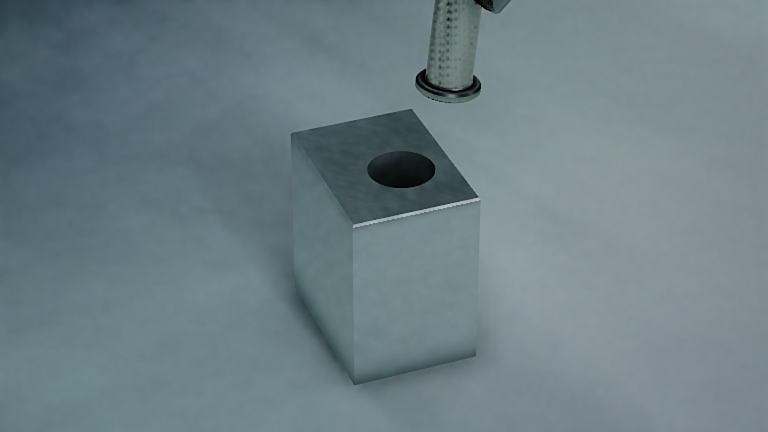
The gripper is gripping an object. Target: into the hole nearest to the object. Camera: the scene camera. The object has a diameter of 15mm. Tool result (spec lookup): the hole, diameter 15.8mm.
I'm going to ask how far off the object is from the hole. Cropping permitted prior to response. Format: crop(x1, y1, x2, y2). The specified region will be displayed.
crop(300, 0, 590, 290)
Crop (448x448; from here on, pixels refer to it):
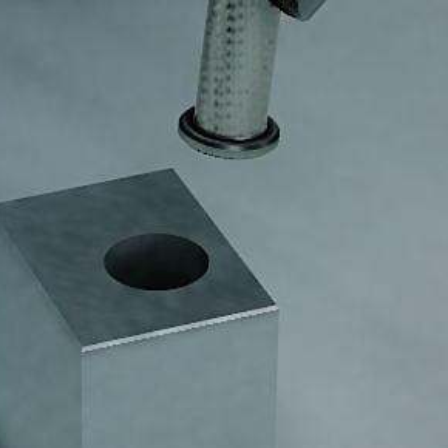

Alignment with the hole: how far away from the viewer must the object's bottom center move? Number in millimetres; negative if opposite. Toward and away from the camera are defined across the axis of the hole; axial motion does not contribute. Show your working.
Bottom at [228, 136], hole at [156, 261]
Gap along the axis ≈ 20.7 mm
Pushed straight in, it lands at [226, 255]
Its miss has a component of 7.2 px away from the viewer
Scale that way ≈ 3.6 px/mm
Offset = 7.2 / 3.6 = 2.0 mm
Final answer: -2.0

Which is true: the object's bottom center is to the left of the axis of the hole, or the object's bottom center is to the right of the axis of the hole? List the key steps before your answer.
Bottom at [228, 136], hole at [156, 261]
Gap along the axis ≈ 20.7 mm
Pushed straight in, it lands at [226, 255]
Its miss has a component of 69.5 px to the right
Scale that way ≈ 6.65 px/mm
Offset = 69.5 / 6.65 = 10.5 mm
Final answer: Right

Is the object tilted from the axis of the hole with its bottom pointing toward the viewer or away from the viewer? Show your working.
If it were straight, the object would be seen about 59° from end-on
It's seen about 63° from end-on
Its rear end leans 63 - 59 = 4° away from the viewer, so its bottom points toward the viewer
Final answer: Toward

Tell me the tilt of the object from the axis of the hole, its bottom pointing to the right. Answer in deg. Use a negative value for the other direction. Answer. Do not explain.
-6

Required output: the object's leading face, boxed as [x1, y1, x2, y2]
[177, 113, 278, 160]

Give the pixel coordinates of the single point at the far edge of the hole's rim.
[157, 233]

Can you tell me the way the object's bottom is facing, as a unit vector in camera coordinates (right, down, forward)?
[-0.10, 0.86, 0.50]

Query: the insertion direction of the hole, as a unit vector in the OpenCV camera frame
[0.00, 0.83, 0.56]

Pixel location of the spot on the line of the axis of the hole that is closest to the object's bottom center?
[156, 143]
